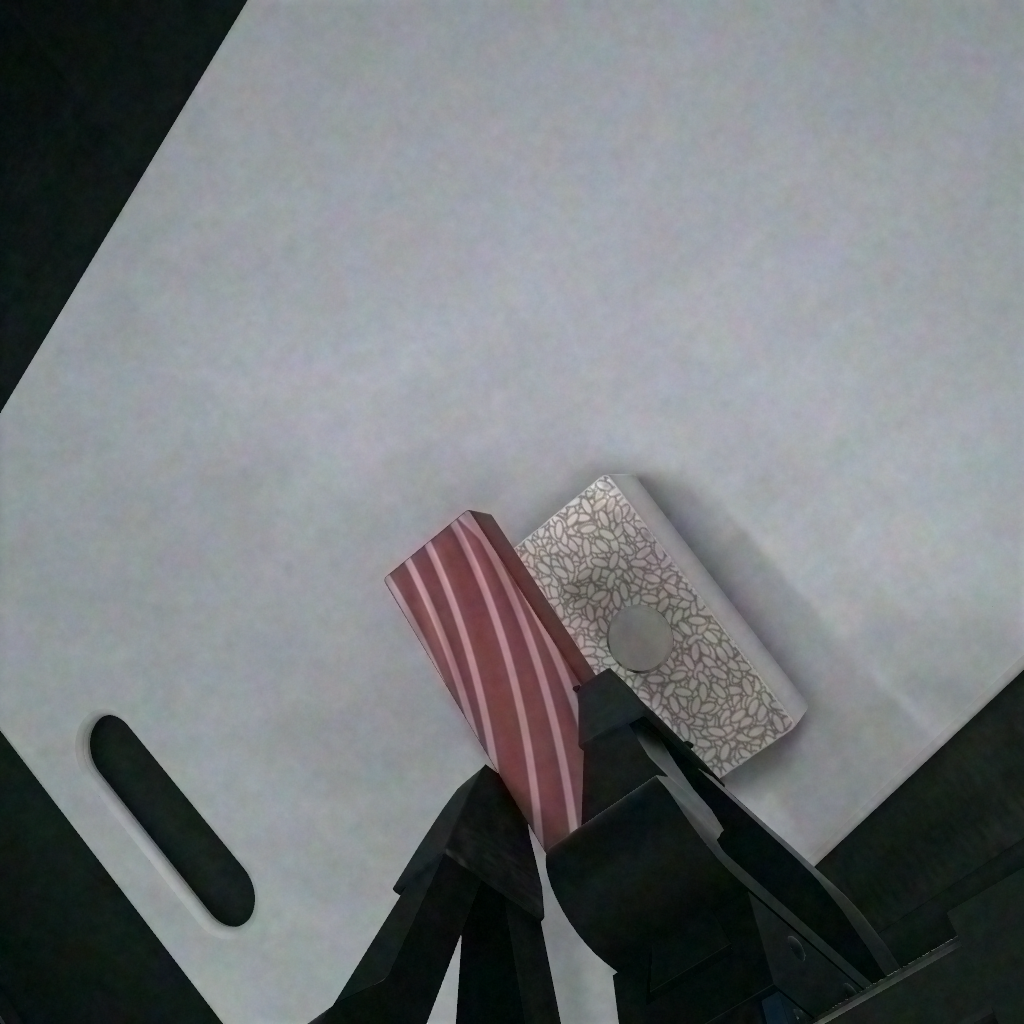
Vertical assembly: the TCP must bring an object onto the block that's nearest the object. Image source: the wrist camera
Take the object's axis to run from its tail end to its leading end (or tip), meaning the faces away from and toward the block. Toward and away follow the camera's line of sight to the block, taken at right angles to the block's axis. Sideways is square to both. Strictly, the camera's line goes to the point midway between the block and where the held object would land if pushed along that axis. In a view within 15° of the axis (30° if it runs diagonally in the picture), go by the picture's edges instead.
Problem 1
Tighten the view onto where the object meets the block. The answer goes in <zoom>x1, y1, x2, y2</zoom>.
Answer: <zoom>340, 460, 830, 950</zoom>
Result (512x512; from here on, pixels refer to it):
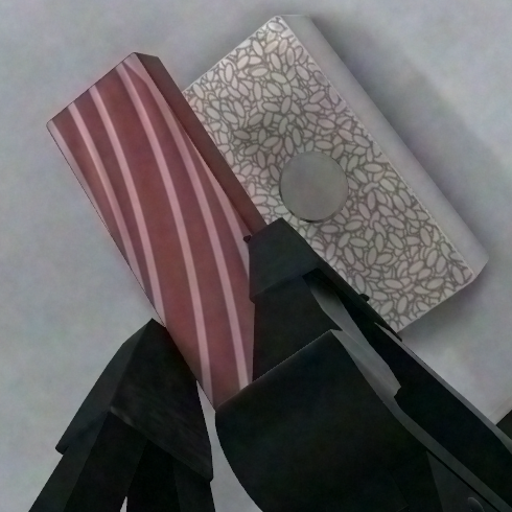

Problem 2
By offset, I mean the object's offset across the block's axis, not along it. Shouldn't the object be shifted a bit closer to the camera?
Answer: Yes

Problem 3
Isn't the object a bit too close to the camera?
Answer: No

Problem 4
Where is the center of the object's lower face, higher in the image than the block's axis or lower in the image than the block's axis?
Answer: Lower

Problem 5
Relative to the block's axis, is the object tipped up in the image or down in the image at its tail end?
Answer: Up

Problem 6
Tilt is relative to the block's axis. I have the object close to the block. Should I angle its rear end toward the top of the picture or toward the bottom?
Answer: Bottom
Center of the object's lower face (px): (211, 247)
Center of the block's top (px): (311, 187)
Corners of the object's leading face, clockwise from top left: (69, 126), (155, 51), (379, 391), (273, 463)
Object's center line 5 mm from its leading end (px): (200, 249)
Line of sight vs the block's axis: 19 deg
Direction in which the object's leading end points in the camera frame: [0.45, 0.10, 0.89]
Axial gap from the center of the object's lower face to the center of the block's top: 39 mm
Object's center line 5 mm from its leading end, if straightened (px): (201, 253)
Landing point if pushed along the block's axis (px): (277, 213)
